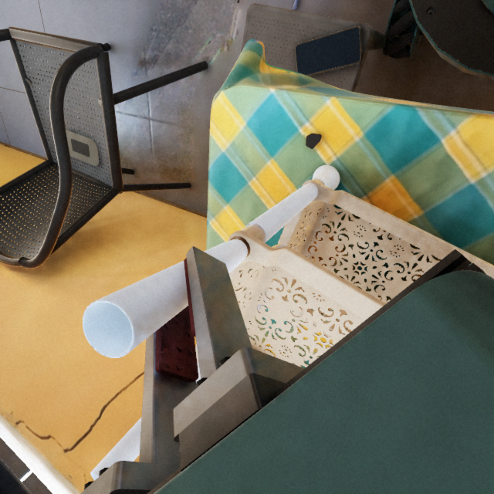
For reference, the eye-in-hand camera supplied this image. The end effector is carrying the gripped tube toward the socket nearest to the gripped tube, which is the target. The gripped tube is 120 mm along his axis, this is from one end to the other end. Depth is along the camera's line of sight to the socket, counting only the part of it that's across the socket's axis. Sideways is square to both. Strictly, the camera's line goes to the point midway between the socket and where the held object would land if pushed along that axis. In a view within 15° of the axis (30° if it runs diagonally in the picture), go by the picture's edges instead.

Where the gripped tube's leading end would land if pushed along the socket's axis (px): (240, 247)
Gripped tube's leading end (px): (236, 250)
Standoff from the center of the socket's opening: 5 mm
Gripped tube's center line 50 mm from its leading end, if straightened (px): (186, 289)

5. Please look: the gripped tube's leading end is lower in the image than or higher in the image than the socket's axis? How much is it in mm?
0 mm

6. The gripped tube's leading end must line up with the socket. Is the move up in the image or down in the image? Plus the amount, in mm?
0 mm
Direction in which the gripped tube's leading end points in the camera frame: [0.28, -0.18, 0.94]

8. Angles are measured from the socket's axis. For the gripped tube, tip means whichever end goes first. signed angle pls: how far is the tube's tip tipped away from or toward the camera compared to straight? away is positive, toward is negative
+21°

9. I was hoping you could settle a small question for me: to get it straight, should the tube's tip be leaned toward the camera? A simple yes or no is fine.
Yes
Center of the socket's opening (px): (239, 247)
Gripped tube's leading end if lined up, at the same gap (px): (235, 250)

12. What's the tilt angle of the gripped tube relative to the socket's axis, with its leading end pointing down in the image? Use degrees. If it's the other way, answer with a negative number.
2

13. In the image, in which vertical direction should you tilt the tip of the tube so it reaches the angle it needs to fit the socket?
Up
